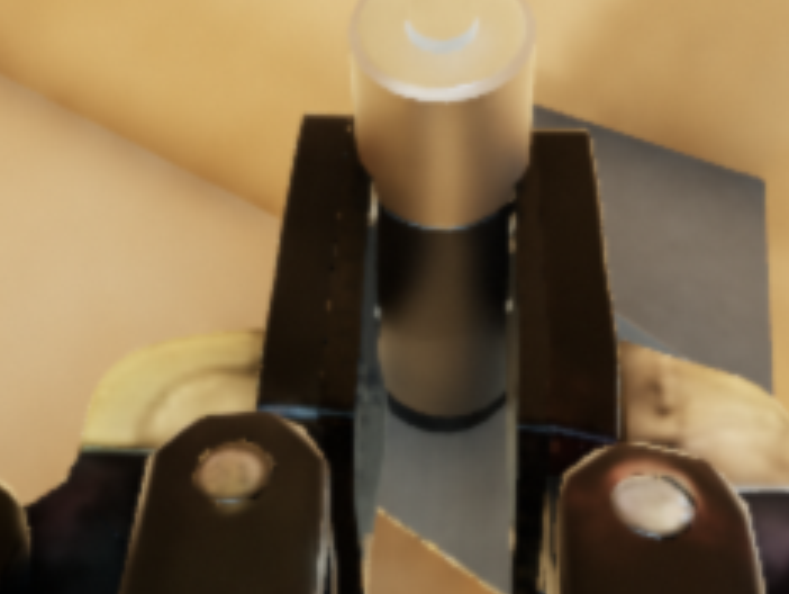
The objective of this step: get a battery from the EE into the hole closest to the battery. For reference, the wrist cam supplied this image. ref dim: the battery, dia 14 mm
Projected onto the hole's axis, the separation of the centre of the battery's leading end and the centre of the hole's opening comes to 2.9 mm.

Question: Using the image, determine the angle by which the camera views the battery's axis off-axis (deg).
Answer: 30 deg

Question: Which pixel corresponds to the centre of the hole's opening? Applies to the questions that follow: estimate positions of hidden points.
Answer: (442,354)

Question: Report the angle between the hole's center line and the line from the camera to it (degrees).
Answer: 8 deg

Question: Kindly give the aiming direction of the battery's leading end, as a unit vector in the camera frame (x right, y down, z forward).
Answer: [0.08, 0.64, 0.76]

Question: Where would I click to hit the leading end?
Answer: (445,353)

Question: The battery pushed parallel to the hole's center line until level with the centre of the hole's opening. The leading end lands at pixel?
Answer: (445,357)

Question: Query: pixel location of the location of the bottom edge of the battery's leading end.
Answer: (447,418)

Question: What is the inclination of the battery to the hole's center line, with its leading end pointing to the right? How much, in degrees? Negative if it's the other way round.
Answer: -1

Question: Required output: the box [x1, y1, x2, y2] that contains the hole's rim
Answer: [365, 278, 519, 433]

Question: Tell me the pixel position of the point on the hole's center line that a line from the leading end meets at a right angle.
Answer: (442,350)

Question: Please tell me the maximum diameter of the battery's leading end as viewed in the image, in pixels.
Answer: 145 px

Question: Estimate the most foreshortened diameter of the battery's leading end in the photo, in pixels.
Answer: 126 px

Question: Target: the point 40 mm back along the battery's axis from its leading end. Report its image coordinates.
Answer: (442,93)

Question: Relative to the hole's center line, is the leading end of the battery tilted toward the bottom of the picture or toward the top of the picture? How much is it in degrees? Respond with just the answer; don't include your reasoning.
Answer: Down, 23 deg

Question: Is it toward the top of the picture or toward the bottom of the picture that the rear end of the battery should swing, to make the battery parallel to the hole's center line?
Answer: Down
